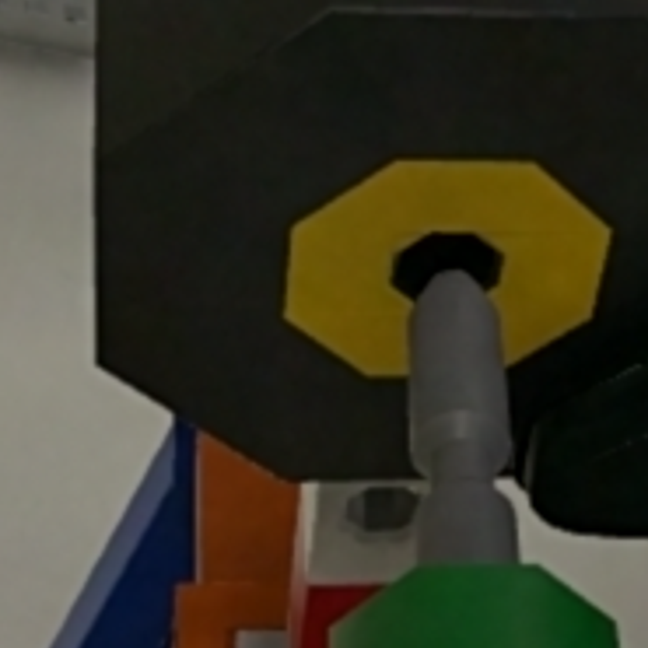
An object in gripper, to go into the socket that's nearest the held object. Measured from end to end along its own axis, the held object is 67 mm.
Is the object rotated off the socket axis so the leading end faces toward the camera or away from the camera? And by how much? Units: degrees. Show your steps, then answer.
If it were straight, the object would be seen about 48° from end-on
It's seen about 37° from end-on
Its back end leans 48 - 37 = 11° toward the camera, so its leading end points away from the camera
Answer: away, 11 degrees
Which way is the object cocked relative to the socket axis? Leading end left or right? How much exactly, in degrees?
right, 3 degrees
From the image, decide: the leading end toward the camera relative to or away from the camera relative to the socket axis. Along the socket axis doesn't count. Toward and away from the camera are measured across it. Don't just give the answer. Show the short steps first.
Leading end at (451, 285), socket at (447, 272)
Gap along the axis ≈ 7.2 mm
Pushed straight in, it lands at (441, 208)
Its miss has a component of 65.2 px toward the camera
Scale that way ≈ 9.87 px/mm
Offset = 65.2 / 9.87 = 6.6 mm
Answer: toward
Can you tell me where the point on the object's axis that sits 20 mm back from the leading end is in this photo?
(463, 492)
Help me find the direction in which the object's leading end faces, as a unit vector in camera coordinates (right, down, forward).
[-0.12, -0.59, 0.80]
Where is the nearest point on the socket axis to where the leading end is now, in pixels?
(458, 350)
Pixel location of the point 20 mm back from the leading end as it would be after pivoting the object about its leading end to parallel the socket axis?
(486, 533)
